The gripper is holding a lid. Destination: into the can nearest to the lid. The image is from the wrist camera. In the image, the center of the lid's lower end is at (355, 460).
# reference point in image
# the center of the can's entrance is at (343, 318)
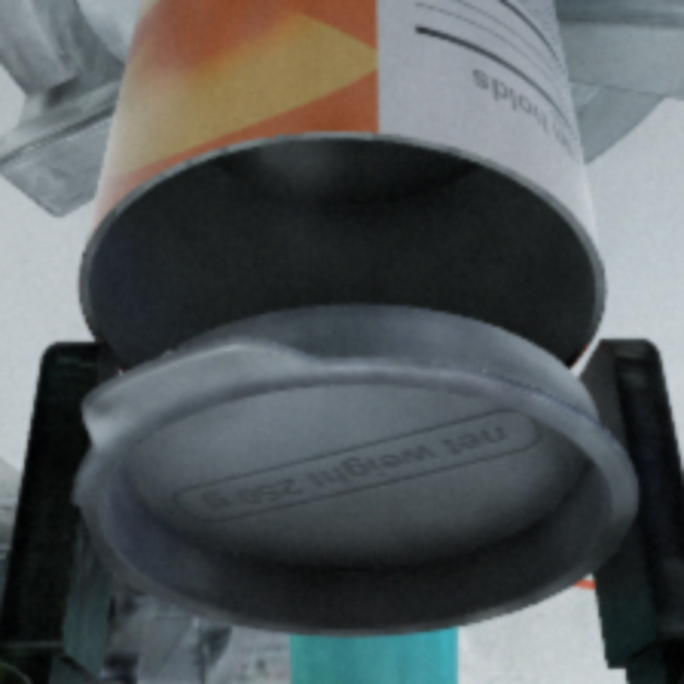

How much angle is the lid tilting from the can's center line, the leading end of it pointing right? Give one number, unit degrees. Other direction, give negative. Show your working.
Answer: Leading end at (355, 460)
10 mm back along its center line: (356, 533)
If it were straight, that would be at (355, 536)
The difference has a component of 0.9 px right
At about 8.43 px/mm, that's 0.9 / 8.43 = 0.1 mm
Its tail end leans asin(0.1 / 10) = 1° that way, so its leading end points left
Final answer: -1

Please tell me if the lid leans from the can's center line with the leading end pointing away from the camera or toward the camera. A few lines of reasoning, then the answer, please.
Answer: If it were straight, the lid would be seen about 63° from end-on
It's seen about 59° from end-on
Its tail end leans 63 - 59 = 4° toward the camera, so its leading end points away from the camera
Final answer: away

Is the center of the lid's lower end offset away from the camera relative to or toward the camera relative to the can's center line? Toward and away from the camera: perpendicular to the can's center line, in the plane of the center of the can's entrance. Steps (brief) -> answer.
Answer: Leading end at (355, 460), can at (343, 318)
Gap along the axis ≈ 14.0 mm
Pushed straight in, it lands at (356, 365)
Its miss has a component of 46.5 px away from the camera
Scale that way ≈ 4.32 px/mm
Offset = 46.5 / 4.32 = 10.8 mm
Final answer: away

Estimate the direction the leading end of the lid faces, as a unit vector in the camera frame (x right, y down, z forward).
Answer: [-0.01, -0.76, 0.66]

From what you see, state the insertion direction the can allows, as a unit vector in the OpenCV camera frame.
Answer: [0.00, -0.80, 0.60]

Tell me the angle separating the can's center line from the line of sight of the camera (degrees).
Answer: 55 degrees

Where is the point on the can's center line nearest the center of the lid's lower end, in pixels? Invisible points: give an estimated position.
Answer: (341, 417)
